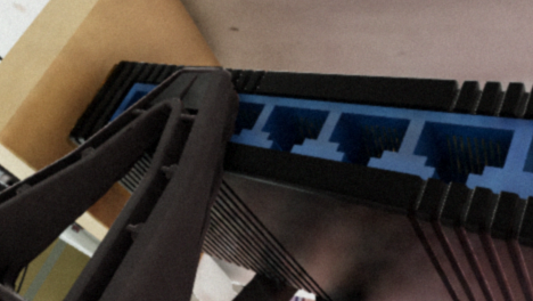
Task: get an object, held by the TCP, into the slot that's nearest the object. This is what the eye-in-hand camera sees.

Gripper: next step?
Tilt the object's back end 6° away from the viewer, pivoting on its leading end. Move the object 5.8 mm away from the viewer. Then guide it straight in.
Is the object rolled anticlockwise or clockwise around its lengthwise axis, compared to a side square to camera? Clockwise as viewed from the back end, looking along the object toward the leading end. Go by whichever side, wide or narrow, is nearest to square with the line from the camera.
clockwise
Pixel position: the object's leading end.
(160,163)
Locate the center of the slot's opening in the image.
(150,162)
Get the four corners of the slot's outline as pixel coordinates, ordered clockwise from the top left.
(116,61), (212,178), (178,245), (63,139)
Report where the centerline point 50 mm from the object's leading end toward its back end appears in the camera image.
(298,198)
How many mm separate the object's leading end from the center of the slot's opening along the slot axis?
9.2 mm
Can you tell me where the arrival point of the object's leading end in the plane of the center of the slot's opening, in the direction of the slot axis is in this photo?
(138,158)
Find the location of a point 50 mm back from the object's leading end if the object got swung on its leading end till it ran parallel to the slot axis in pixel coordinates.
(308,202)
